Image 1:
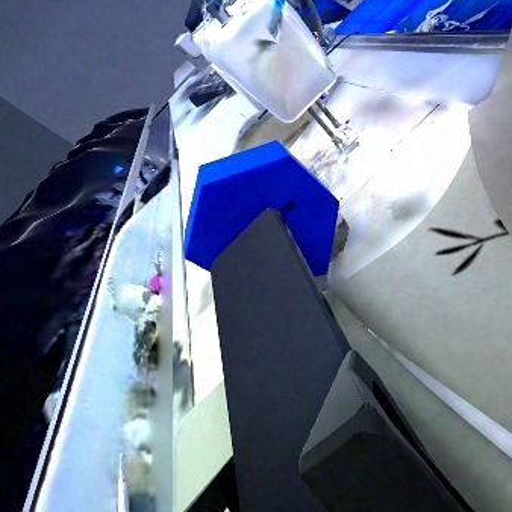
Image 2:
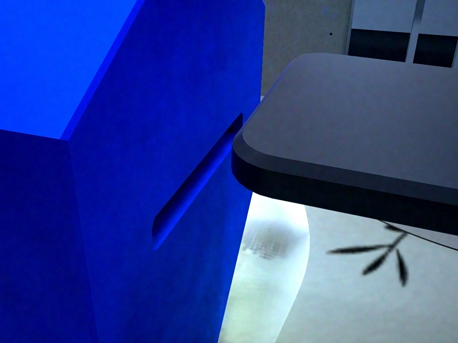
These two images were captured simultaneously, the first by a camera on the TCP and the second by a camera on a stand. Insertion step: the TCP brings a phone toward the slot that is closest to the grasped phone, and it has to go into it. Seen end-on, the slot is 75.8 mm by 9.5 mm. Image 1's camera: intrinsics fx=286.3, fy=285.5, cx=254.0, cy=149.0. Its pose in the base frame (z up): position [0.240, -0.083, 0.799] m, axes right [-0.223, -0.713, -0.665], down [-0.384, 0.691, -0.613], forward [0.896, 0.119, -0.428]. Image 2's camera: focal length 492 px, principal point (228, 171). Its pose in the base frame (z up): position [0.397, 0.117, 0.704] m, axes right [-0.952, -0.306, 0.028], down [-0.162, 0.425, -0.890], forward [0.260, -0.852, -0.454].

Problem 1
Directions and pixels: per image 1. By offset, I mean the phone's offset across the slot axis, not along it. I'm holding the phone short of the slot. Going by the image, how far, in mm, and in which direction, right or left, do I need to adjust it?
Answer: 20 mm, right
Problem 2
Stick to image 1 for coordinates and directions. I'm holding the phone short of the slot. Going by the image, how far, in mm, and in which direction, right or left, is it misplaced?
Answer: 20 mm, left
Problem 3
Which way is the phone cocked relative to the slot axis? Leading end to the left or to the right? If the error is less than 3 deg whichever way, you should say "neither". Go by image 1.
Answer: neither
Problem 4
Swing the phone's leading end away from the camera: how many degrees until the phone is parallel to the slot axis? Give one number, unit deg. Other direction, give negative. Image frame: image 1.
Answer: 1
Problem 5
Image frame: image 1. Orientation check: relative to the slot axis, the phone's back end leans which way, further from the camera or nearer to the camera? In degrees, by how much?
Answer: Further, 1 deg
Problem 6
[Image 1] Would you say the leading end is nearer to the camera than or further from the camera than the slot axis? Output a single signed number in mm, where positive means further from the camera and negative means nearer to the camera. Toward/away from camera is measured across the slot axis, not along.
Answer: -19
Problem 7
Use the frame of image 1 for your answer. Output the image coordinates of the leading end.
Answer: (242, 235)
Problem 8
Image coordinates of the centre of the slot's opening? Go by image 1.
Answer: (264, 229)
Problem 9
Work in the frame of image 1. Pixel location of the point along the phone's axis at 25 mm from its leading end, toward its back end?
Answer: (248, 258)
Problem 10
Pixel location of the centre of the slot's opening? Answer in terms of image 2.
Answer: (207, 167)
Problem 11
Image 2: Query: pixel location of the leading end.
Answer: (265, 102)
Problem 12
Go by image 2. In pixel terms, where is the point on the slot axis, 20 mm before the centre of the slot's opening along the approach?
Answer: (271, 178)
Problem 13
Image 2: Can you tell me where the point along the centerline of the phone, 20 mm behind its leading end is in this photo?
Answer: (345, 114)
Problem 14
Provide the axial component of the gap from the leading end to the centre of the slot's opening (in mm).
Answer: 19 mm
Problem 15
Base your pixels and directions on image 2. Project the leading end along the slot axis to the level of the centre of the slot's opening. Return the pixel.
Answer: (196, 93)
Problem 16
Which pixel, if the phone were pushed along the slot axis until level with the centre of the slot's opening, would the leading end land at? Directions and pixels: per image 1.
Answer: (238, 221)
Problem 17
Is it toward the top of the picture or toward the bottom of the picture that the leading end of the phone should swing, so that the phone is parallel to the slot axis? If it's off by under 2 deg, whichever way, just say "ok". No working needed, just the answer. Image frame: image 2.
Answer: ok
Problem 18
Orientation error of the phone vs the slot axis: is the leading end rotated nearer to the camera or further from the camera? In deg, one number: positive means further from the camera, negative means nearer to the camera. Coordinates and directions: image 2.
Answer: 0
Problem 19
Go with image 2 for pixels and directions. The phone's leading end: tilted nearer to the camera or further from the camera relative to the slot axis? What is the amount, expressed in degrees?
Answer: 0 deg
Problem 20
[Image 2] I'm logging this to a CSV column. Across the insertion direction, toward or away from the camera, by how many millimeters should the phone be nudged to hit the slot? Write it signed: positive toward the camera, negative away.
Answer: -18
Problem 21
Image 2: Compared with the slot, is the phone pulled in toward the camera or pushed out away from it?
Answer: Pulled in
